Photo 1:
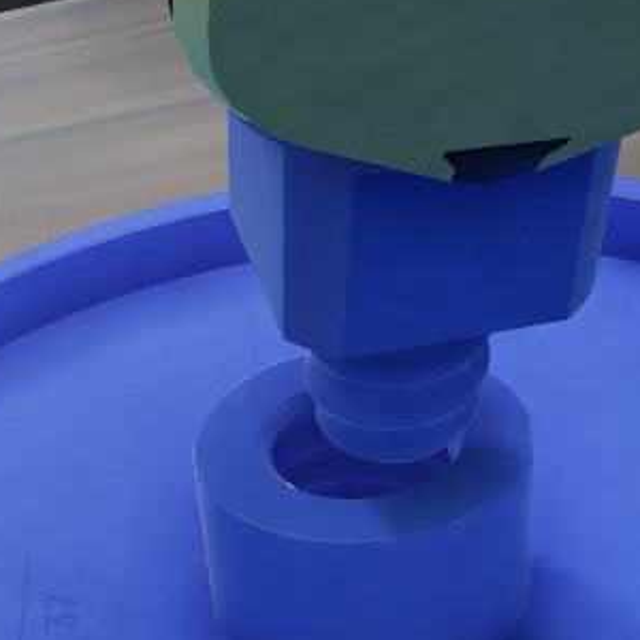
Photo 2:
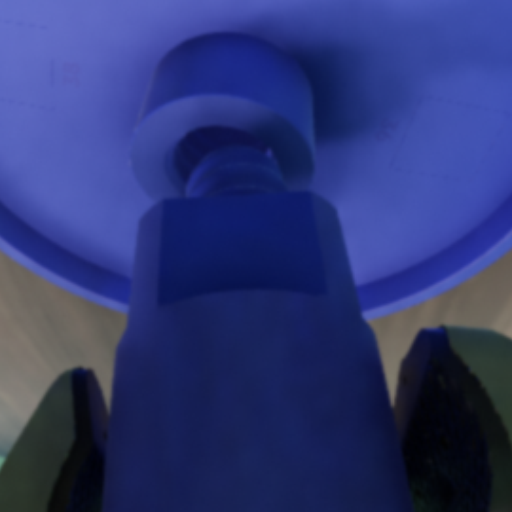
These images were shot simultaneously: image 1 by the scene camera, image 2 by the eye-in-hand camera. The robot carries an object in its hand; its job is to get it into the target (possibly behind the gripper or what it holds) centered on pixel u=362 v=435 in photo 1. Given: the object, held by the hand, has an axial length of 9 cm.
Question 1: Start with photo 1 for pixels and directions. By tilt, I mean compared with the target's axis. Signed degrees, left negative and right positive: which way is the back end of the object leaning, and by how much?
+5°
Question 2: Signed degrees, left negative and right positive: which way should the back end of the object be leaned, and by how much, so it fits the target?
-5°
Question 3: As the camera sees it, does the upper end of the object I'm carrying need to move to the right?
No
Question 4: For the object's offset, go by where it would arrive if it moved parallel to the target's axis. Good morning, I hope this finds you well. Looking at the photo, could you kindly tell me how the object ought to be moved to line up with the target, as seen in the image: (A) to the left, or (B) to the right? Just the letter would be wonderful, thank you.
A
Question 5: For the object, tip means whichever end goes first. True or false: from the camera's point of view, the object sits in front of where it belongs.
True
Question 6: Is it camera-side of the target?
Yes.
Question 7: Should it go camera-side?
No.
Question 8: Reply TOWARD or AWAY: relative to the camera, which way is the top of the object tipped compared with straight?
TOWARD
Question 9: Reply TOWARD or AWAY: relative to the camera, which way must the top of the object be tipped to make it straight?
AWAY
